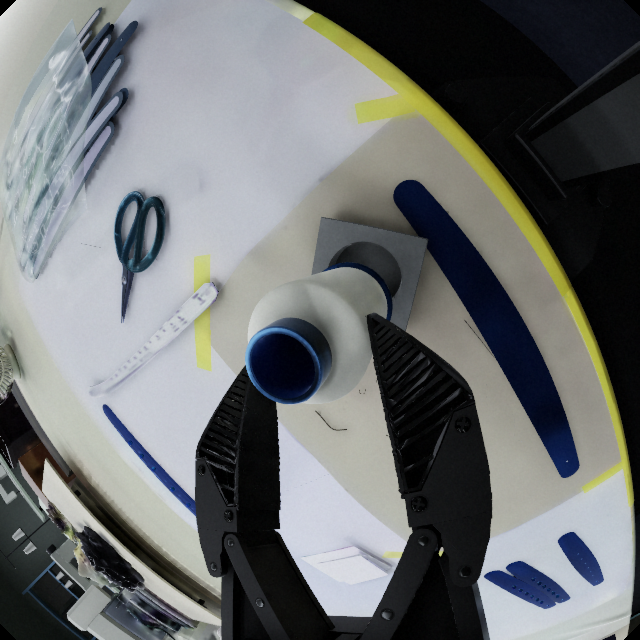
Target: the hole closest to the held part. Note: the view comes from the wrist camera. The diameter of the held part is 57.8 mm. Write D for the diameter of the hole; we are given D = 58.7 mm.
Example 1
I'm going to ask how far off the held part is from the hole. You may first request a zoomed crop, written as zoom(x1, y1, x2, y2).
zoom(200, 190, 460, 450)
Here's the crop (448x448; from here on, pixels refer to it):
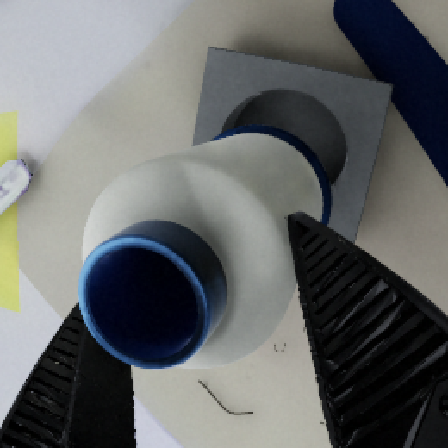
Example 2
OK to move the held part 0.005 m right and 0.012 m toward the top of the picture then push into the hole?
No. Tilt the held part's tail end 2° right and 3° toward the bottom of the picture, pivoting on its leading end. Then make that move, and push it straight in.
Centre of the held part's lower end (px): (257, 198)
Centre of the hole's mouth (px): (281, 154)
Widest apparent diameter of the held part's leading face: 148 px
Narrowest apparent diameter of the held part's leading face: 141 px
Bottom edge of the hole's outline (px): (279, 218)
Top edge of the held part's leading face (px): (260, 124)
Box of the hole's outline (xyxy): [218, 89, 347, 218]
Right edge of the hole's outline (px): (347, 158)
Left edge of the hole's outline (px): (217, 151)
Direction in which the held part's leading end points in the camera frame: [0.30, -0.23, 0.93]
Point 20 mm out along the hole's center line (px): (275, 162)
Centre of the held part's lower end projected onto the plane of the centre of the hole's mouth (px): (270, 180)
